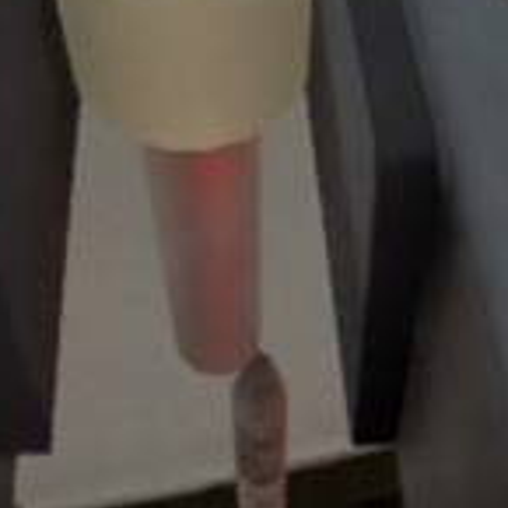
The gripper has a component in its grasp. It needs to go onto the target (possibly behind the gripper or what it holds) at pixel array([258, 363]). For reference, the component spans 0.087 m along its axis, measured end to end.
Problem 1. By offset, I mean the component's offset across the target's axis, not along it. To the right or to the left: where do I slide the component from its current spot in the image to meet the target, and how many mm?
To the right, 5.5 mm
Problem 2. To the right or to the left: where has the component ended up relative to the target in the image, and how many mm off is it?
To the left, 5.5 mm
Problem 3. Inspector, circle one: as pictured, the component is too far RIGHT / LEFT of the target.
Left
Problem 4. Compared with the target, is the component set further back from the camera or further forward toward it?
Further back
